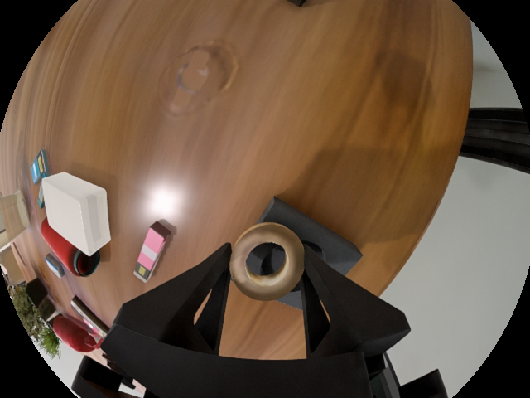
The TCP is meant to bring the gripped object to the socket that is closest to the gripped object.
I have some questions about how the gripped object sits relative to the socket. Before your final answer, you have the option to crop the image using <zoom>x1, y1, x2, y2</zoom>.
<zoom>160, 140, 350, 330</zoom>
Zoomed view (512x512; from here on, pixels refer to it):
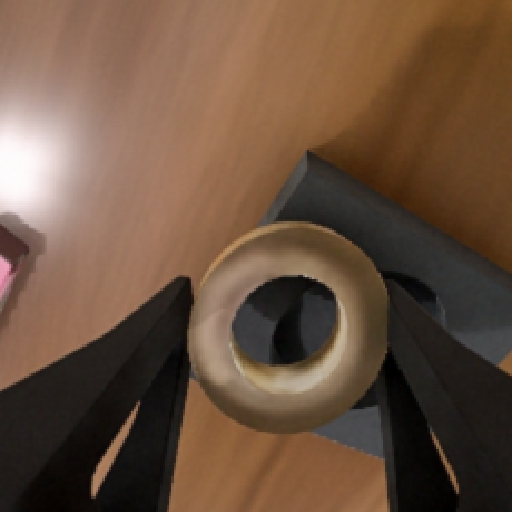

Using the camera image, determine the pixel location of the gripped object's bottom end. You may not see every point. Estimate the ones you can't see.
[283, 315]

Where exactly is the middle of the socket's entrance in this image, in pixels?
[358, 347]

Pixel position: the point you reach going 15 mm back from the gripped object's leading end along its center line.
[281, 332]

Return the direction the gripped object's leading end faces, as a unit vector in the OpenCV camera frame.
[0.03, 0.07, 1.00]

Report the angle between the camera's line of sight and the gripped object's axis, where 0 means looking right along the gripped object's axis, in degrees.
14°

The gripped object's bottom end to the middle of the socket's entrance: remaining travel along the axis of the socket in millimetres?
11.5 mm

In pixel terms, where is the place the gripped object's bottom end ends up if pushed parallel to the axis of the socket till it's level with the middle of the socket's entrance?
[284, 290]

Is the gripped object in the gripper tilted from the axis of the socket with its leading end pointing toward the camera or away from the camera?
Away

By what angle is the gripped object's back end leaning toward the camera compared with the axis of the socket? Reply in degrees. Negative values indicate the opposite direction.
21

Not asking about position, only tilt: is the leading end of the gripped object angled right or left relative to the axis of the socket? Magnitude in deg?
Left, 2°

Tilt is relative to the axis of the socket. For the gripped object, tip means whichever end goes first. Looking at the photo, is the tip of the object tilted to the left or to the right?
To the left.

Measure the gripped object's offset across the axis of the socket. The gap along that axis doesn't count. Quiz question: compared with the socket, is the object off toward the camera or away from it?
Toward it

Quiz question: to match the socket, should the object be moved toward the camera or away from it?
Away from it

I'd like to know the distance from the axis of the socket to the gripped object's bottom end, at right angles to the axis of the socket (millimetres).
27.7 mm
